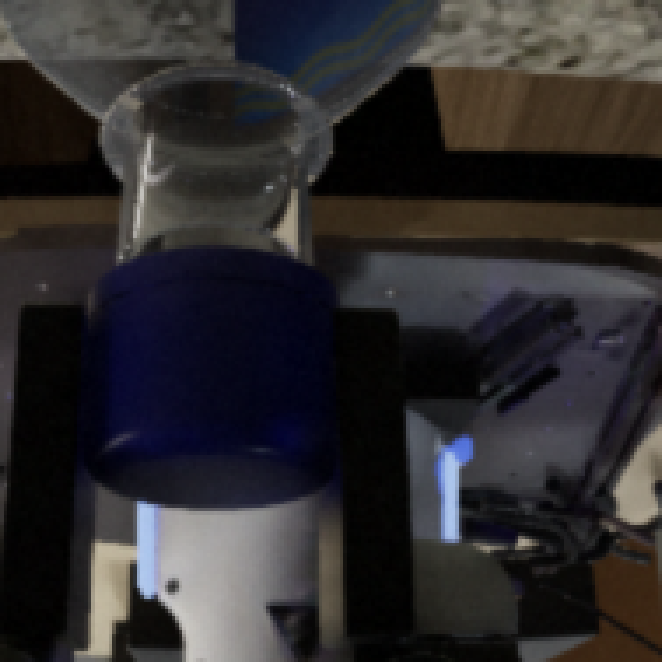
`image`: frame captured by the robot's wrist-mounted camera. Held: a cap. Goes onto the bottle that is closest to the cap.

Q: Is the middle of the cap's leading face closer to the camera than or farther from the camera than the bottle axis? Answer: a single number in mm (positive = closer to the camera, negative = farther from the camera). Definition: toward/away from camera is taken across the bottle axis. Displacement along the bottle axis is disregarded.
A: 3.4
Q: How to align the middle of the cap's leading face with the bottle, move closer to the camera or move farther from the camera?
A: Farther
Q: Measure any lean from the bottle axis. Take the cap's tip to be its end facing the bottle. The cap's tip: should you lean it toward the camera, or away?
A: away
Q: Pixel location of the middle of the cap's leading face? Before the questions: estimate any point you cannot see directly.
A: [214, 307]
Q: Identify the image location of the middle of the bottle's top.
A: [214, 273]
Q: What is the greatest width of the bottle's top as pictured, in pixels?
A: 197 px
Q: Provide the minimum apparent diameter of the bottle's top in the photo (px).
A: 102 px
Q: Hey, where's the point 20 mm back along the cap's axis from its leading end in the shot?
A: [213, 466]
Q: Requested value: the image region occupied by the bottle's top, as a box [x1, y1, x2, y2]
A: [117, 217, 314, 320]
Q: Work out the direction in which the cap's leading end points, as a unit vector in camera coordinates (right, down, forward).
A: [0.02, -0.89, 0.46]
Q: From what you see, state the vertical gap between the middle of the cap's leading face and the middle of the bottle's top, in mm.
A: 6.8 mm
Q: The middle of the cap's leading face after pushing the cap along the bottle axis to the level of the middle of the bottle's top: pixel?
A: [214, 259]
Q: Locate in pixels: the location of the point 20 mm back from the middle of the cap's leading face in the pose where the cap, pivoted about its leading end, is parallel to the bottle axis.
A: [211, 463]
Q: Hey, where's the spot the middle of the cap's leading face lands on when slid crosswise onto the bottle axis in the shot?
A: [214, 320]
